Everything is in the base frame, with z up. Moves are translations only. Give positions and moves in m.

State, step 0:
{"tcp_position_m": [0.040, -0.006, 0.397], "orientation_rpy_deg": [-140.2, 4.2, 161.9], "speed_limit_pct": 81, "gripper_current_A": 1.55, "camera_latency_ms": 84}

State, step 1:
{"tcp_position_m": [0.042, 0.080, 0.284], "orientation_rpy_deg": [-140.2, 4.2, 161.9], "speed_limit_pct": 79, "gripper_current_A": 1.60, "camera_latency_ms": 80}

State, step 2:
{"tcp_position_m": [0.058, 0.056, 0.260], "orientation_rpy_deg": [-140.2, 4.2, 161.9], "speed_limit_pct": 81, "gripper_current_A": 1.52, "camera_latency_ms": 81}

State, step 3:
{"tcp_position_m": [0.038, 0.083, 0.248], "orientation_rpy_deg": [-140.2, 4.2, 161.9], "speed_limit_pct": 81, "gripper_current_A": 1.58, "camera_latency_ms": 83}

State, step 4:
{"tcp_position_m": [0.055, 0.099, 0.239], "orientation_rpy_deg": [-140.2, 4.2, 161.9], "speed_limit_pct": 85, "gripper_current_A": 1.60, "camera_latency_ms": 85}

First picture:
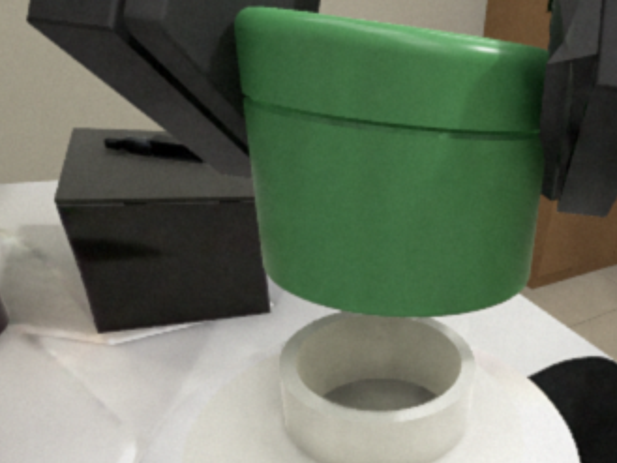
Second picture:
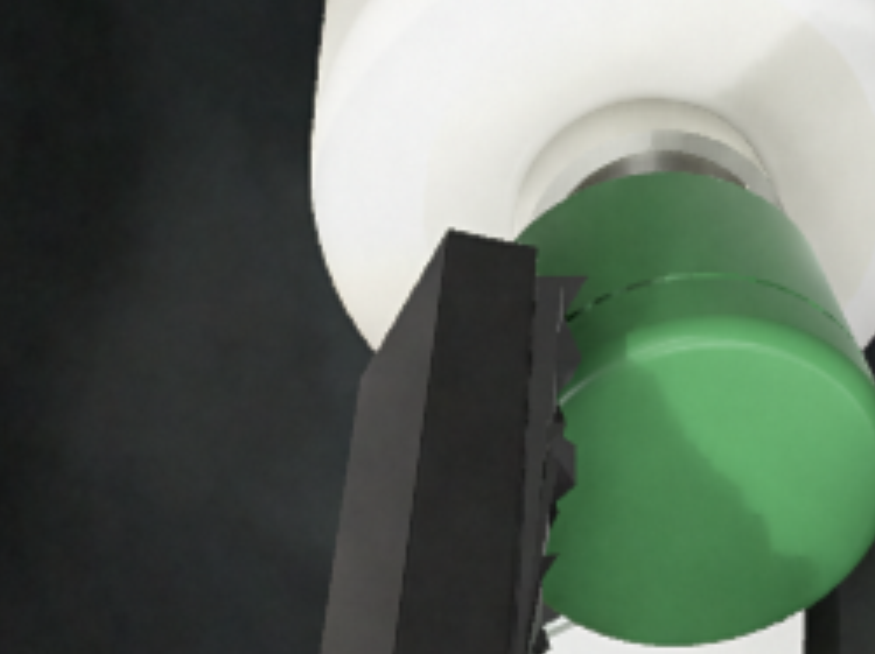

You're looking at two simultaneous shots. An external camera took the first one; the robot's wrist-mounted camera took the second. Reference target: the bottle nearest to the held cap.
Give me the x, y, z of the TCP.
[0.055, 0.099, 0.239]
